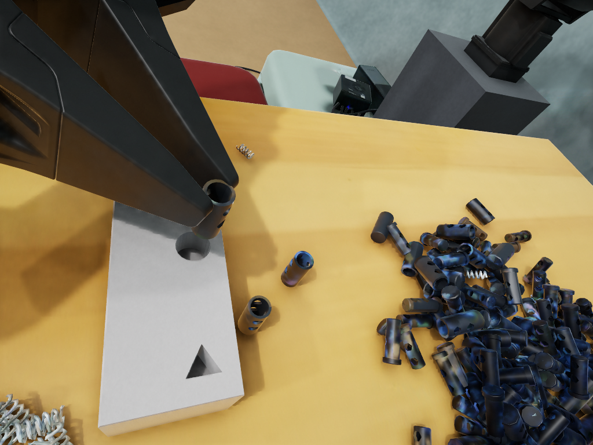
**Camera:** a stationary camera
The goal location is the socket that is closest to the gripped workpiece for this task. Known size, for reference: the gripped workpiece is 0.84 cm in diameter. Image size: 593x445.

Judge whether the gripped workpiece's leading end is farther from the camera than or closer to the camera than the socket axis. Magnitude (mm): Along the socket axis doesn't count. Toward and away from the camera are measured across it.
2.2 mm closer
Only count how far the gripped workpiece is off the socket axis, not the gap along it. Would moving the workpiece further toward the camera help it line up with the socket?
No
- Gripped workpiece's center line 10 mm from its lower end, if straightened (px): (210, 207)
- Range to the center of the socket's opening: 11.6 cm
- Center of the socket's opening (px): (193, 245)
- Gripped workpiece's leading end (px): (205, 227)
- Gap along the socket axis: 15.0 mm
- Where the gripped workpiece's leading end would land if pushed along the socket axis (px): (199, 252)
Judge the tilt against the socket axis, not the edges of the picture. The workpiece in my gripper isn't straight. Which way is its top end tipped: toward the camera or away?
Toward the camera.
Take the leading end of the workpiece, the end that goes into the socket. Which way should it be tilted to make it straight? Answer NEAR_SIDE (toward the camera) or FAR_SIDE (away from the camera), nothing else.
NEAR_SIDE
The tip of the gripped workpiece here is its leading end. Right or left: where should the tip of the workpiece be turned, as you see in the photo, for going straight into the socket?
right
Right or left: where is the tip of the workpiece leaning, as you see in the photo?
left
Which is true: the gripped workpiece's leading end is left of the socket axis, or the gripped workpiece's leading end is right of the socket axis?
Right
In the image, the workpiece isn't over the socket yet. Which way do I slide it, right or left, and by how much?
Left, 2.3 mm
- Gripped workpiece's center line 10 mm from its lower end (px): (212, 209)
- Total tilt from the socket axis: 6 deg
